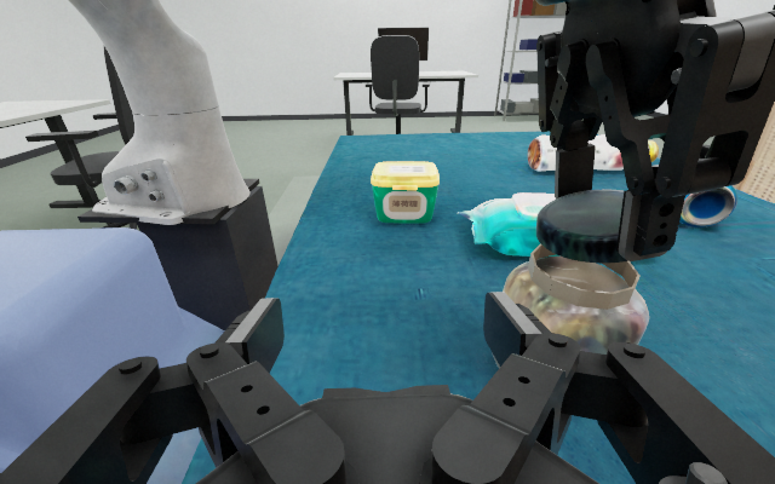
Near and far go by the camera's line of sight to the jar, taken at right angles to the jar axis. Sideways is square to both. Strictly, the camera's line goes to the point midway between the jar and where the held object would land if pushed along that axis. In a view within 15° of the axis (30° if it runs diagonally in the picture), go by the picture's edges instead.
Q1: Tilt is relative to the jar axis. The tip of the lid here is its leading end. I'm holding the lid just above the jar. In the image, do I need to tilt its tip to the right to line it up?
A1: No
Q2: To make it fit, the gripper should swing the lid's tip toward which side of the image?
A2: Left
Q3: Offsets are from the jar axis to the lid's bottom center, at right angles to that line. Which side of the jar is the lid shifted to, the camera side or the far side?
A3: The far side, 7.1 mm.
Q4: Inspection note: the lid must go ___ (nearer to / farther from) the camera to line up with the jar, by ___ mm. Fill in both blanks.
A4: Nearer to, 7.1 mm
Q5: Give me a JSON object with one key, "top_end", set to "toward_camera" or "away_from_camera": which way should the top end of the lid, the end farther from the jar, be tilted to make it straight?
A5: {"top_end": "away_from_camera"}
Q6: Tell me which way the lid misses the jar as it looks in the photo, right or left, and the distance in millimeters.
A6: Right, 1.5 millimeters
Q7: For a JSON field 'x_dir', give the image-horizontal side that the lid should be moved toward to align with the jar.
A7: left
